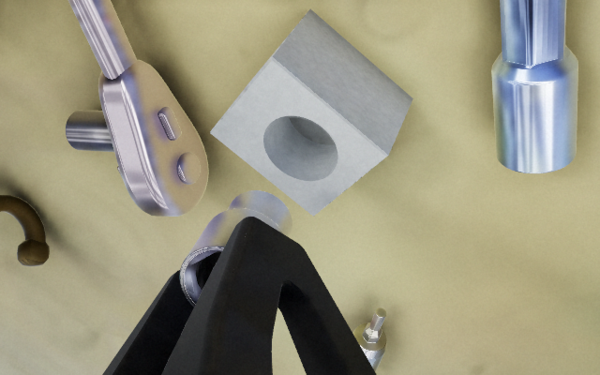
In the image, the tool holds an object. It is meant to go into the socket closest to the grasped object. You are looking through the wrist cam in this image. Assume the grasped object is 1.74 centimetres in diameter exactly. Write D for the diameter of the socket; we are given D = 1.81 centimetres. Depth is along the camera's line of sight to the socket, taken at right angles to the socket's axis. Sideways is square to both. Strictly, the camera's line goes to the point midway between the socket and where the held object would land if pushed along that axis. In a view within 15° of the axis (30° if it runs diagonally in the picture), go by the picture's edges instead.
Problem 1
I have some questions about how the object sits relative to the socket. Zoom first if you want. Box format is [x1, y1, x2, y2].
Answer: [200, 40, 420, 260]
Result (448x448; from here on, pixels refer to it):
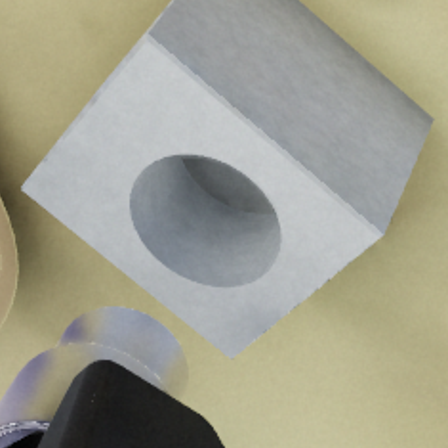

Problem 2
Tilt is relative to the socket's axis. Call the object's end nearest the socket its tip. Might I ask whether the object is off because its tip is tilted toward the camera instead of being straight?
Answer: No

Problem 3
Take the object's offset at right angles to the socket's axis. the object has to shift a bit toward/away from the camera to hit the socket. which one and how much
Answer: toward, 5.8 mm

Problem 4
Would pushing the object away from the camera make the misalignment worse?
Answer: Yes
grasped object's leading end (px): (123,365)
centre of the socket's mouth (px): (204,223)
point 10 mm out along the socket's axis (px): (171,277)
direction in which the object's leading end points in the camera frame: [0.22, -0.46, 0.86]
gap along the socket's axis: 19.1 mm
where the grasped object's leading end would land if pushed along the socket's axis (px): (188,257)
